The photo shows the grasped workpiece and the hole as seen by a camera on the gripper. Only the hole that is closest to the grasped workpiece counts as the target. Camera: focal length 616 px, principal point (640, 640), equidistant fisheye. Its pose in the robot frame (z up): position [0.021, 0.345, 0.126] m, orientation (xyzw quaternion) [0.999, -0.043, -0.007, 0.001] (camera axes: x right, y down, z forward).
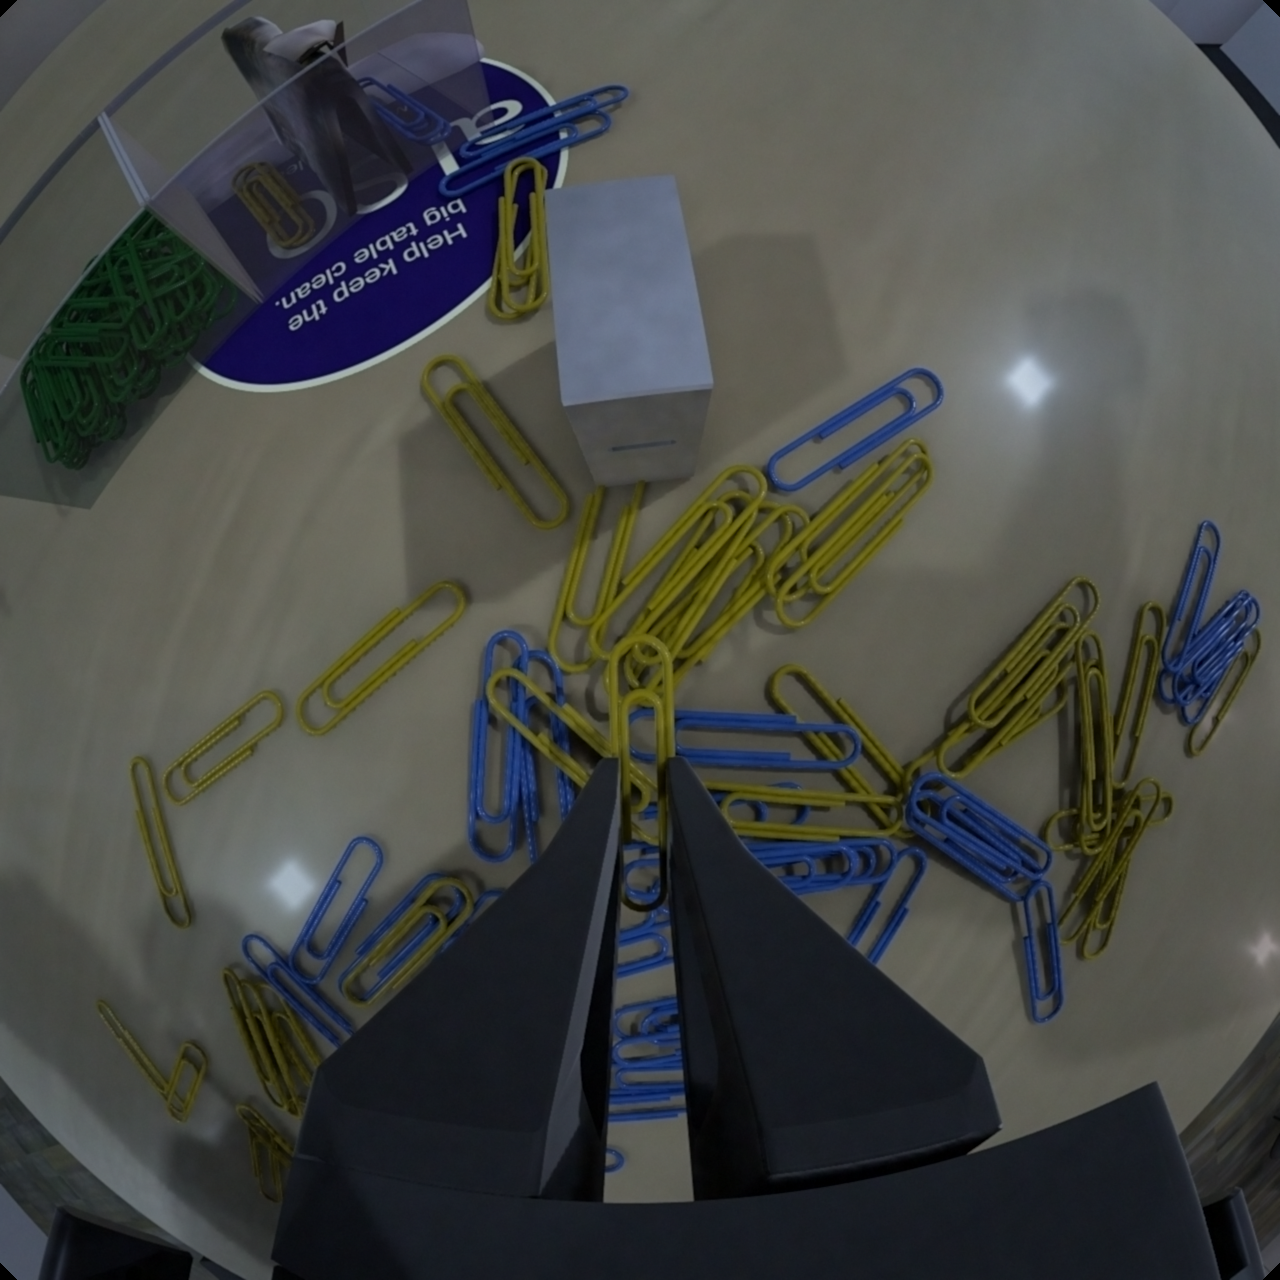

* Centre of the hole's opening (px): (641, 445)
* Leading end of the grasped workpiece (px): (639, 633)
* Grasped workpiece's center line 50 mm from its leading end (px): (647, 910)
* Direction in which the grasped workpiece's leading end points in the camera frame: [-0.03, -1.00, 0.01]
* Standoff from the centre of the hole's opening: 31.5 mm
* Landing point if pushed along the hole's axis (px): (618, 455)
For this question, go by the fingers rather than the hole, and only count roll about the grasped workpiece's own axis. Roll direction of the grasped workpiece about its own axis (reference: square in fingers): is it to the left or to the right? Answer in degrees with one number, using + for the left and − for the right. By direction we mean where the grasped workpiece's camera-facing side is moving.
5
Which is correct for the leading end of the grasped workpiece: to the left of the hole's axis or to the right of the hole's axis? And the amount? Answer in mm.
Left, 4.3 mm
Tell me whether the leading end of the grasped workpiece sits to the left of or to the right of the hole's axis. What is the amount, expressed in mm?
Left, 4.3 mm
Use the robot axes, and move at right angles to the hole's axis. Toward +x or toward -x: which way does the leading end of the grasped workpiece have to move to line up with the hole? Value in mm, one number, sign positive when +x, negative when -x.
4.3
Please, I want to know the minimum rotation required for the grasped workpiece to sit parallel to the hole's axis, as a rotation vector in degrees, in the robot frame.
[1, 0, 5]
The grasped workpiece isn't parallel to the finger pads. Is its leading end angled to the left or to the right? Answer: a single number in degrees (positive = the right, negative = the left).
-1
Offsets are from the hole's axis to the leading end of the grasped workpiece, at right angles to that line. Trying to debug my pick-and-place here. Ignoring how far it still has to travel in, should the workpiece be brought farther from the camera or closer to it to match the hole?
Closer
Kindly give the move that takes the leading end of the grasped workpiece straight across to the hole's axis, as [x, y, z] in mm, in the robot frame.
[4.3, 0.1, 3.9]
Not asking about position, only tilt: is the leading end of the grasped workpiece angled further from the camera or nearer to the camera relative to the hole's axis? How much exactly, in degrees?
Further, 1 degree
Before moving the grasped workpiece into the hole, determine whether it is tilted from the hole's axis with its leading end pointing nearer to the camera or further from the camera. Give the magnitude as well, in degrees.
Further, 1 degree
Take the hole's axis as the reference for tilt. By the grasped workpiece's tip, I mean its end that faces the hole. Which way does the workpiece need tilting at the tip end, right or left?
Left
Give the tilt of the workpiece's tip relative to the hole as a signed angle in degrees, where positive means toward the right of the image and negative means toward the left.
+5°
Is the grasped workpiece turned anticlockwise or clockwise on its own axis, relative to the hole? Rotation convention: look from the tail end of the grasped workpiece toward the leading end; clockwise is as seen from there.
Anticlockwise
